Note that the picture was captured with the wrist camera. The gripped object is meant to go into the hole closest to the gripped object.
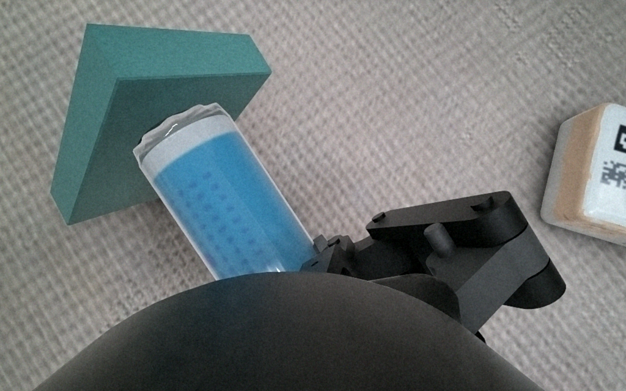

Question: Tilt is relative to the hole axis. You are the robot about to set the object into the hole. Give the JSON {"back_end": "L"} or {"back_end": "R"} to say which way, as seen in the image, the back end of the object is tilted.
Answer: {"back_end": "R"}
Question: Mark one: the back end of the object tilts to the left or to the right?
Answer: right
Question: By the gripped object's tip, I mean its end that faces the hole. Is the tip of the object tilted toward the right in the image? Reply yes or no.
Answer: no
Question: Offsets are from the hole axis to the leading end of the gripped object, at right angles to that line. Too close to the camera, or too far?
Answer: Too close.
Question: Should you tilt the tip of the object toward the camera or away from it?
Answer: away
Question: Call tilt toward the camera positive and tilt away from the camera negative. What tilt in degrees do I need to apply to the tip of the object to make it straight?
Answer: -8°
